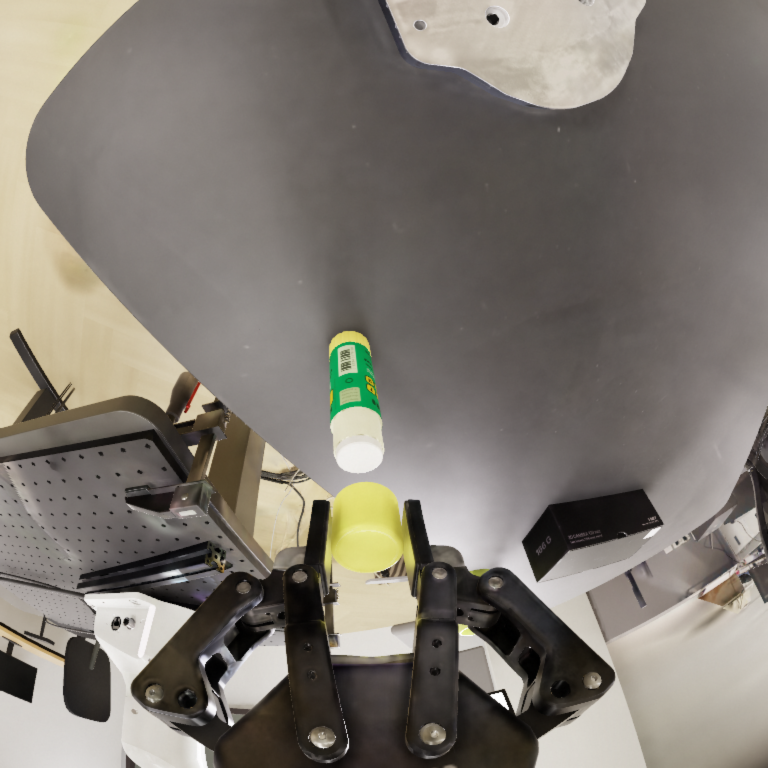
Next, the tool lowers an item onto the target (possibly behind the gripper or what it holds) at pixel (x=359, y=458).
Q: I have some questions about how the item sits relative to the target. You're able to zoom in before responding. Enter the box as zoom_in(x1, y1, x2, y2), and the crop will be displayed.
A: zoom_in(280, 420, 460, 600)
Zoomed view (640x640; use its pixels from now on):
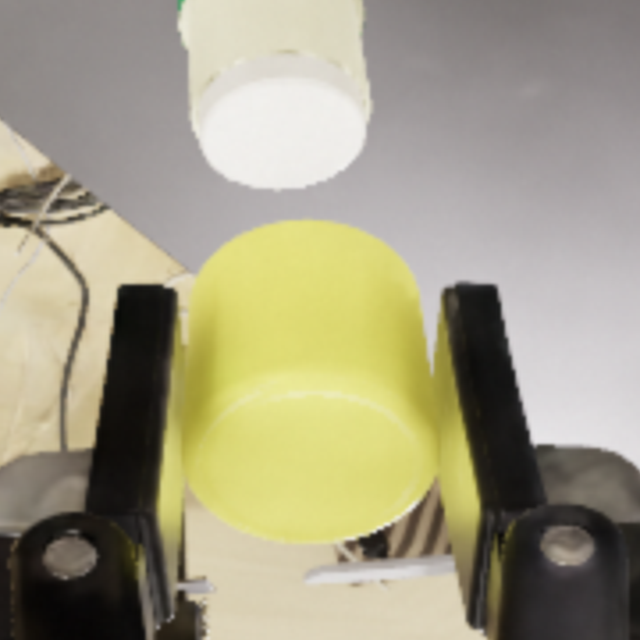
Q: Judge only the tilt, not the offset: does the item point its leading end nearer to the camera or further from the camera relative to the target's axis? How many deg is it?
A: 16 degrees further
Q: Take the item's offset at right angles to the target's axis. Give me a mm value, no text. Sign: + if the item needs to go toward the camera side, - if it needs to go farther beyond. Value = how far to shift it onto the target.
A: 1.6
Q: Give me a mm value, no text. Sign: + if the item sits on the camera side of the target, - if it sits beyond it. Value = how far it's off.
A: -1.6
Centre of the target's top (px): (284, 138)
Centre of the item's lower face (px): (305, 311)
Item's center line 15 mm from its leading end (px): (308, 386)
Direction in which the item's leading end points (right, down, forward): [-0.06, -0.36, 0.93]
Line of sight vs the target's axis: 49 degrees
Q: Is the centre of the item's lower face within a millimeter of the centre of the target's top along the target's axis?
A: No
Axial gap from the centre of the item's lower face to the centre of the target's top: 29.9 mm
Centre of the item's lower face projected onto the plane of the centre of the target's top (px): (287, 145)
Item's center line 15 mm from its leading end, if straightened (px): (315, 407)
